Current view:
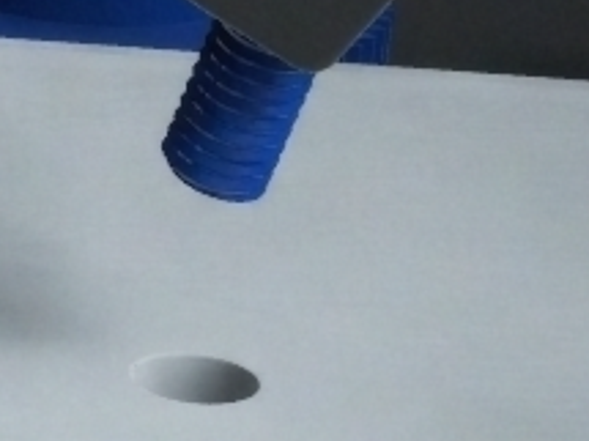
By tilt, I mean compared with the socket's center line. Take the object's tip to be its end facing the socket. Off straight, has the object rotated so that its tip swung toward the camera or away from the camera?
Away from the camera

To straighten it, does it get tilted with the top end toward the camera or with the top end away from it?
Top away

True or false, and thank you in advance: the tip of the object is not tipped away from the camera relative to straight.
False

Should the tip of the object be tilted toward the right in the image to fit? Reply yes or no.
yes

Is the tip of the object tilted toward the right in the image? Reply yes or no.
no
